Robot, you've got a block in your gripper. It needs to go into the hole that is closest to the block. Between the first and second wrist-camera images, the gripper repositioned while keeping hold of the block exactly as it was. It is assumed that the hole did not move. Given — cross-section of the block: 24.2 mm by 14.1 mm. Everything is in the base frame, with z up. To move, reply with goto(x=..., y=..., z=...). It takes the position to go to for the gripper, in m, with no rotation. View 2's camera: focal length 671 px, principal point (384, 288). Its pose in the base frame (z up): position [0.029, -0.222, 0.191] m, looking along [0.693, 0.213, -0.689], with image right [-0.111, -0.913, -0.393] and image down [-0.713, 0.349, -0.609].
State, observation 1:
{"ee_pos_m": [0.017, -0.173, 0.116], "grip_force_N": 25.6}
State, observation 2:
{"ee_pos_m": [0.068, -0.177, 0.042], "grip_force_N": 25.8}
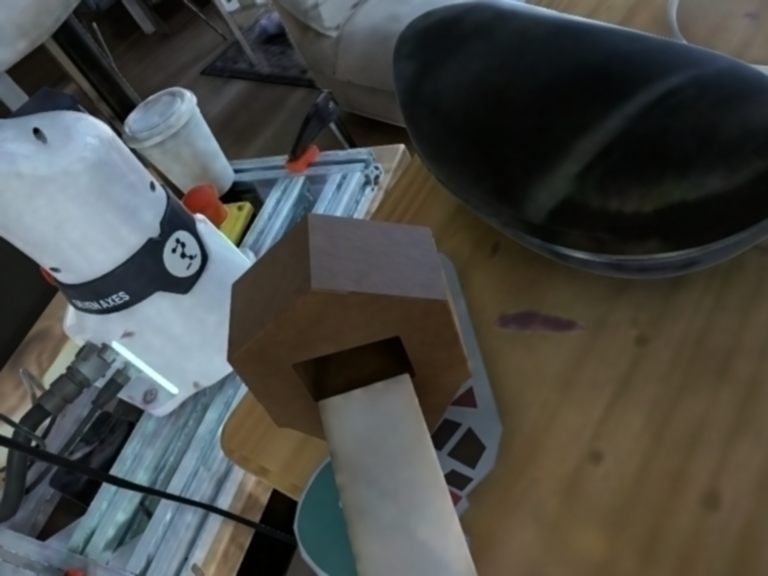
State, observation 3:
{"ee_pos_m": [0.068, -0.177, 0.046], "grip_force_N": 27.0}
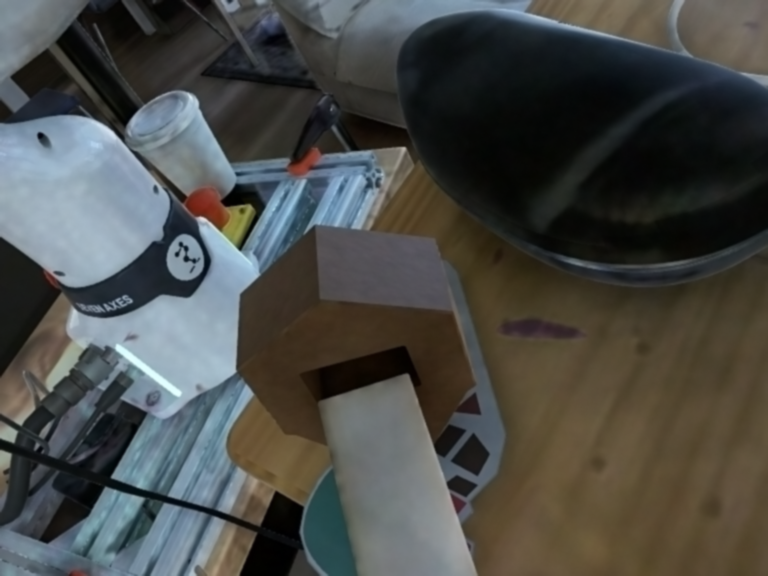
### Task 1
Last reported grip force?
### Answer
27.0 N

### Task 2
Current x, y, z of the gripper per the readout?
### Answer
[0.068, -0.177, 0.046]
